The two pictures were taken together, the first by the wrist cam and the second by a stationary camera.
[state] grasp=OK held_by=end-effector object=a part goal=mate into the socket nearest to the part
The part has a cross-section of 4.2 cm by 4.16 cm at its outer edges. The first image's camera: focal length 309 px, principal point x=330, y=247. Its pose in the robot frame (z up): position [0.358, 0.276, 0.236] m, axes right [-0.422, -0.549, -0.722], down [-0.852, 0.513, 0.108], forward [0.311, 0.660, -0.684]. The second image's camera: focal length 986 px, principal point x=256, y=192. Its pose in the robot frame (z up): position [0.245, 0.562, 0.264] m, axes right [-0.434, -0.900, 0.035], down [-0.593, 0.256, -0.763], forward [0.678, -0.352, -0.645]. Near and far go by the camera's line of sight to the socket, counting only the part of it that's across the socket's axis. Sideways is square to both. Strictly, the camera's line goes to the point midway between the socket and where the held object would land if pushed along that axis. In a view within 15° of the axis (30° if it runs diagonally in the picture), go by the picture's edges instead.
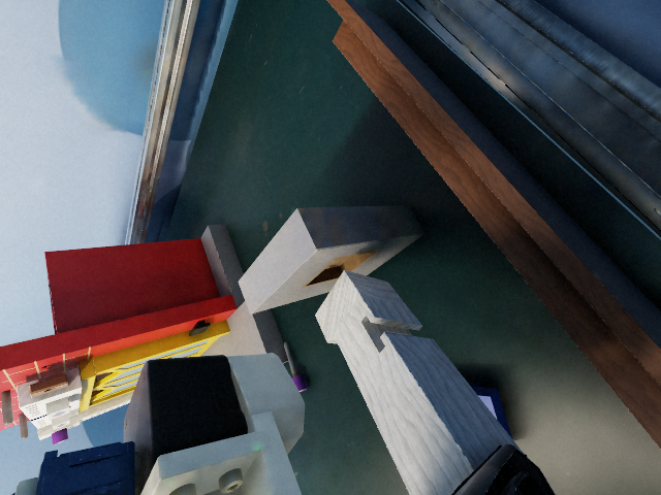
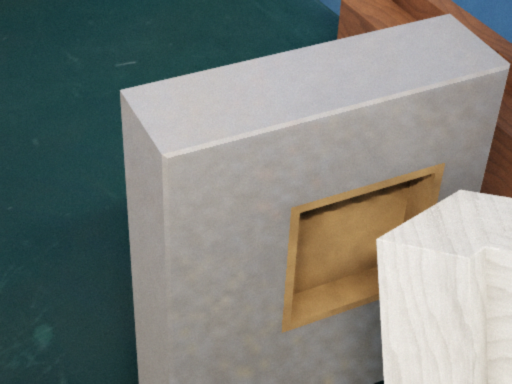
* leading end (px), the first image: x=352, y=298
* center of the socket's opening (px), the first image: x=341, y=268
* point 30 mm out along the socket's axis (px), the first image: x=358, y=303
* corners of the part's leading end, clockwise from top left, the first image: x=344, y=269, x=388, y=281, x=358, y=322, x=314, y=315
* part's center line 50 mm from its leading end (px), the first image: x=385, y=353
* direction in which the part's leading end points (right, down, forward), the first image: [-0.35, -0.54, 0.77]
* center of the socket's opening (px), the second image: x=361, y=249
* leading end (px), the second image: x=422, y=285
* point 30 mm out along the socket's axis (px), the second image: x=417, y=320
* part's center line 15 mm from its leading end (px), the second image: x=473, y=297
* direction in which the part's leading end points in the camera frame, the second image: [-0.76, -0.14, 0.64]
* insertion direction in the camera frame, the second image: [-0.43, -0.59, 0.68]
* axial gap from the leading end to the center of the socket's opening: 25 mm
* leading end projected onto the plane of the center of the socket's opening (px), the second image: x=374, y=228
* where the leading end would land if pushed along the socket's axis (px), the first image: x=337, y=267
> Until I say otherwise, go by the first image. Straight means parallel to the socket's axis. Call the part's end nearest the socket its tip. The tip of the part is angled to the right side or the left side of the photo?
It is angled to the left side.
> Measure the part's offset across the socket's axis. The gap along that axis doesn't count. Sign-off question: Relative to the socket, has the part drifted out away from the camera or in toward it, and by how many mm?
In toward the camera, 8 mm
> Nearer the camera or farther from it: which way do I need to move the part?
Farther from it.
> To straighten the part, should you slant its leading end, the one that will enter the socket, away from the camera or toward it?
toward
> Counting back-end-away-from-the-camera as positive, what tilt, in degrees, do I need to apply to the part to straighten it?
32 degrees
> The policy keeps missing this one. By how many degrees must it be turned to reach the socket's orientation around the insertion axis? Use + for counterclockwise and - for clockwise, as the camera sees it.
8°
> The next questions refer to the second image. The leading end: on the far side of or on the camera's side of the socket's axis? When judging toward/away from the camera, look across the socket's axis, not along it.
camera's side
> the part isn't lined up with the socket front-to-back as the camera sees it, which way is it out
forward, toward the camera
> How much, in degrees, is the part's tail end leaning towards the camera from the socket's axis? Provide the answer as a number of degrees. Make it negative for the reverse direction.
3
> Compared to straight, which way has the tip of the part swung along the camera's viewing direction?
Away from the camera
